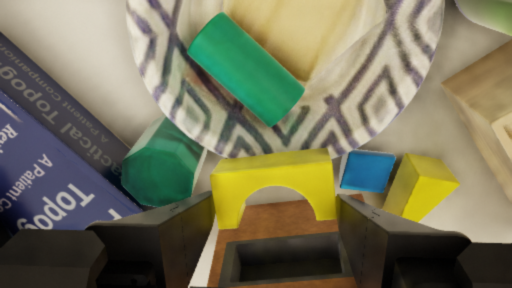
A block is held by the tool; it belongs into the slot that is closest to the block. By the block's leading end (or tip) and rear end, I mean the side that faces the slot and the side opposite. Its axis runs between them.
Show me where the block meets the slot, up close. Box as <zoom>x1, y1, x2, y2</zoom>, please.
<zoom>170, 48, 410, 288</zoom>
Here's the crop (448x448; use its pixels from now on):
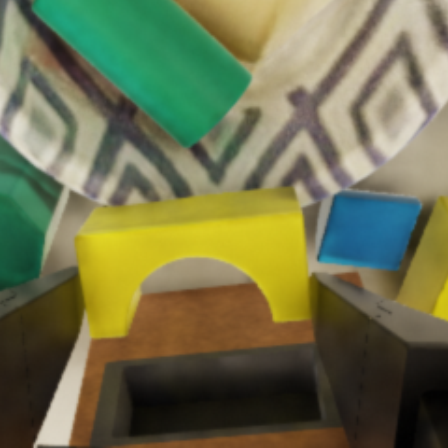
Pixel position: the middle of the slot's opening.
(216, 391)
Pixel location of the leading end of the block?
(202, 309)
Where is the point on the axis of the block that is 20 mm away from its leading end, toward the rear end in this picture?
(193, 243)
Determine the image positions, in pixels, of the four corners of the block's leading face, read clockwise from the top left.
(108, 298), (303, 280), (314, 322), (90, 341)
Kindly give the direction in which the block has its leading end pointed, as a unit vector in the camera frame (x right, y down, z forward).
[0.14, 0.96, 0.23]
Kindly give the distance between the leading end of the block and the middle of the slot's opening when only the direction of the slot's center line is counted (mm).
30
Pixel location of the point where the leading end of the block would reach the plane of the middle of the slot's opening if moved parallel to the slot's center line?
(215, 390)
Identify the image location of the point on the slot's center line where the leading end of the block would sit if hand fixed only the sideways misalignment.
(203, 310)
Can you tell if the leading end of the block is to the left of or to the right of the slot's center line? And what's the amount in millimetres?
0 mm
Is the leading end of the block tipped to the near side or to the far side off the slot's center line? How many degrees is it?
12° to the near side
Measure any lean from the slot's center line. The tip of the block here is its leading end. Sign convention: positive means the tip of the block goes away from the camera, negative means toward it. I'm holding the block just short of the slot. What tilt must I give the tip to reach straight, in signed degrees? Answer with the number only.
12
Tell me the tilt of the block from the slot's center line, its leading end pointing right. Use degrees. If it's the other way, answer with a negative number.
-2
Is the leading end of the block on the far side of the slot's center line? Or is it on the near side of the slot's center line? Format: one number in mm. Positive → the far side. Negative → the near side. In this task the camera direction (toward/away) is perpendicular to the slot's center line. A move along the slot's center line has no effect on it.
+1
